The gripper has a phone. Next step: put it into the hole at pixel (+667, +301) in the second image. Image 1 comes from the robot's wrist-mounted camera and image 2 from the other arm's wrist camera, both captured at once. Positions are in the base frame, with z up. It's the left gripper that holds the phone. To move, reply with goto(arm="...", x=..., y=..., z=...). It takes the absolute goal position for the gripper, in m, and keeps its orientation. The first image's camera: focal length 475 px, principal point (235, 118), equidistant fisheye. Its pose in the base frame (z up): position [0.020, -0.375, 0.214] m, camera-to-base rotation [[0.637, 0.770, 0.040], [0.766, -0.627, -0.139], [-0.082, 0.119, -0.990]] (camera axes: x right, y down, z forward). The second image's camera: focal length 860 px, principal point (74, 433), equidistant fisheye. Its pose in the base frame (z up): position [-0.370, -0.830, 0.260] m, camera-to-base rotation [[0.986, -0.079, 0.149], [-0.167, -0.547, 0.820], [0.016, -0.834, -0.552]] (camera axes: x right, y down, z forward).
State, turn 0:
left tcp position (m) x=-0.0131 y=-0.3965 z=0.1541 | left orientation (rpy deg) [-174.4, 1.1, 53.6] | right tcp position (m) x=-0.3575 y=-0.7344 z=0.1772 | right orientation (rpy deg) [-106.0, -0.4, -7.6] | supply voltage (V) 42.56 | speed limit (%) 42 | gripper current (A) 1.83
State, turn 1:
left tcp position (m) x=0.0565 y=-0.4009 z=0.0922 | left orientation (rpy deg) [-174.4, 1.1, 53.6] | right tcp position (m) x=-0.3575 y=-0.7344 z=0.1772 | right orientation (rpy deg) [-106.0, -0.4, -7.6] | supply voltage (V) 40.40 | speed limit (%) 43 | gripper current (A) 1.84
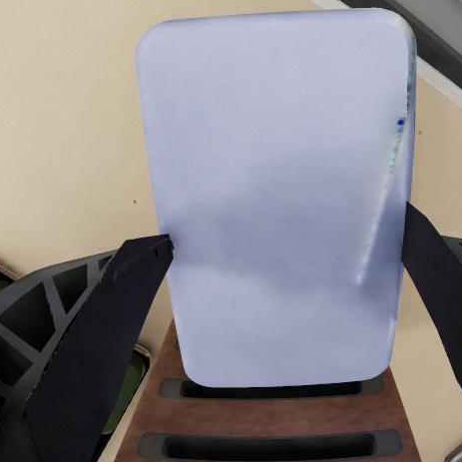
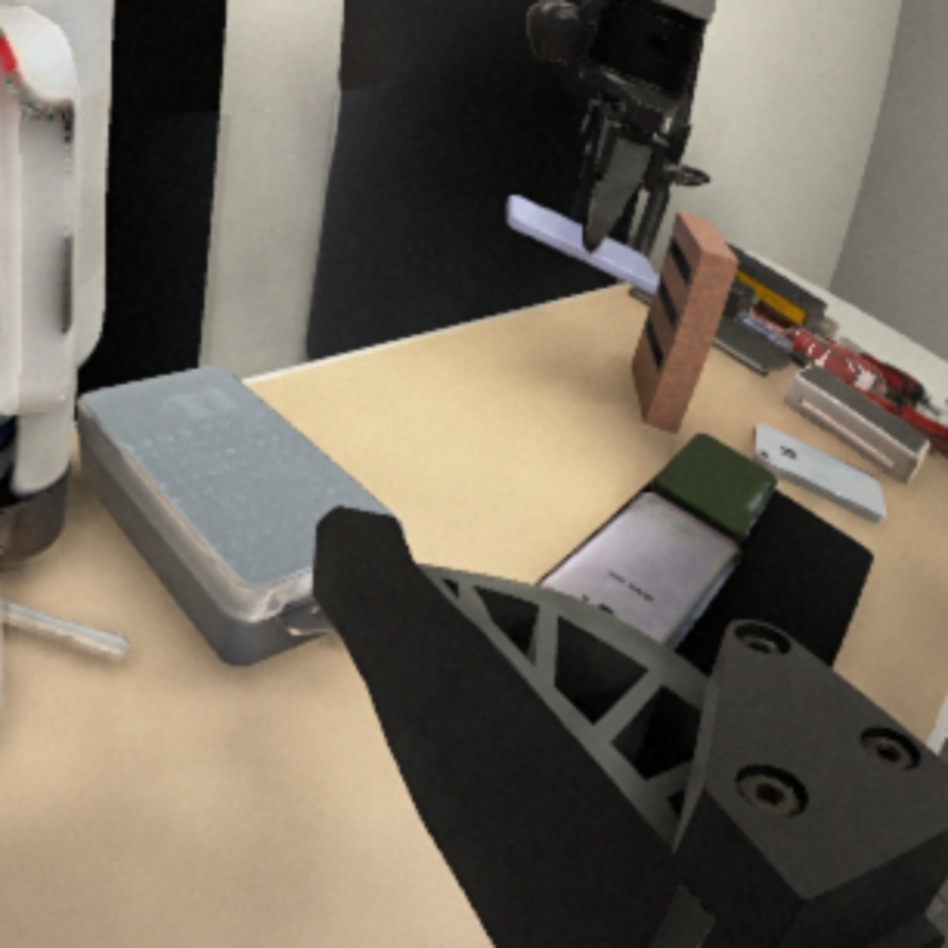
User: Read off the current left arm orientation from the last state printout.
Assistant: [-174.4, 1.1, 53.6]

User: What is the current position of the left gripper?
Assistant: x=0.0565 y=-0.4009 z=0.0922
